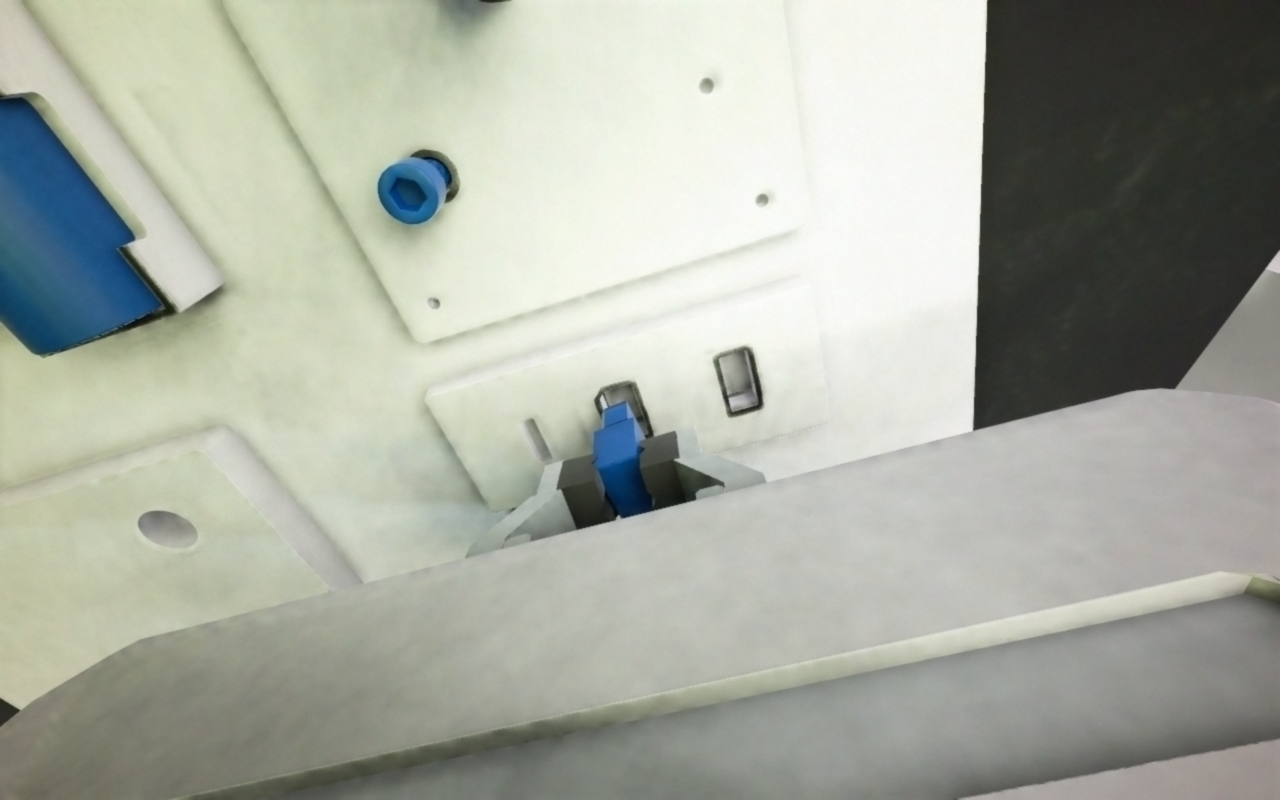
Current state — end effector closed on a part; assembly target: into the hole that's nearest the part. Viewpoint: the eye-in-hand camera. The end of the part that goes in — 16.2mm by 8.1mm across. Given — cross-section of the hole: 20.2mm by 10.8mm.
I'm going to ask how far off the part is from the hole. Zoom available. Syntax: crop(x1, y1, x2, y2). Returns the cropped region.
crop(520, 300, 740, 520)
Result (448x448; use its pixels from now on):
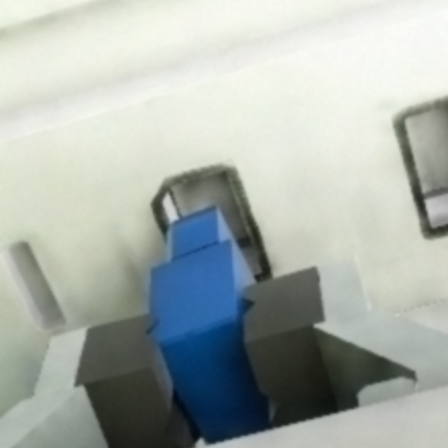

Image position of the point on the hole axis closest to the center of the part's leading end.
(214, 286)

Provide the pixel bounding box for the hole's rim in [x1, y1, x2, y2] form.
[162, 172, 260, 289]

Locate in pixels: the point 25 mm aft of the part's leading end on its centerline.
(218, 376)

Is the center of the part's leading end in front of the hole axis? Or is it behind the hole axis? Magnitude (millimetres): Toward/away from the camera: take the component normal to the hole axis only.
in front, 4.8 mm

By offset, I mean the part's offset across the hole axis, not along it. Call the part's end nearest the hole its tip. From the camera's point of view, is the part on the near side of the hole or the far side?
The near side.

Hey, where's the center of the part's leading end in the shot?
(212, 259)

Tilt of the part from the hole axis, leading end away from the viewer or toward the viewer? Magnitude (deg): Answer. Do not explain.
away, 1°

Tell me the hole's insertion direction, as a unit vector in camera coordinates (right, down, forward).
[-0.06, -0.54, 0.84]

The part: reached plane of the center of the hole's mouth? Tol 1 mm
no

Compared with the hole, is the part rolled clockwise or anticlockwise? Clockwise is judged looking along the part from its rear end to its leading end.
anticlockwise

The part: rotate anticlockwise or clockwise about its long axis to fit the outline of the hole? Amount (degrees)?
clockwise, 6°

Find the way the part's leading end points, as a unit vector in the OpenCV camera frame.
[-0.05, -0.53, 0.85]

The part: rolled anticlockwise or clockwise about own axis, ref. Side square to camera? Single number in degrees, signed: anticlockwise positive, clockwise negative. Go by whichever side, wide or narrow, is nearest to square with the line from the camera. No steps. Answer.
21

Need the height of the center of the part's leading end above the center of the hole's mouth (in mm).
13.5 mm

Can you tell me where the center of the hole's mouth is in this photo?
(211, 233)

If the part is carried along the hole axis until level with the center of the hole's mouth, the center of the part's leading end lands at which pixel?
(209, 207)
